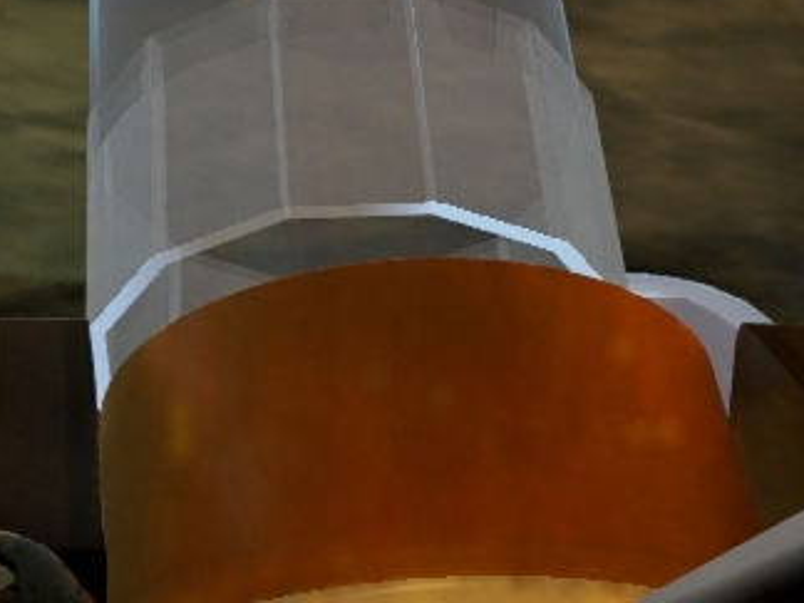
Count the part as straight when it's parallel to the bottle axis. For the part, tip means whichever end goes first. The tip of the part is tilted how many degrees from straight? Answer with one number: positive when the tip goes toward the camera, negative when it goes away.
+4°

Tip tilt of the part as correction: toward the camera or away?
As correction, the tip should be tilted 4° away from the camera.

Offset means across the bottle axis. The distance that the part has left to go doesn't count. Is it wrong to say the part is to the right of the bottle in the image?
No

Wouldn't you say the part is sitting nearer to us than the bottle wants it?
No

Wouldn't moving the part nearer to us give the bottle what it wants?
Yes
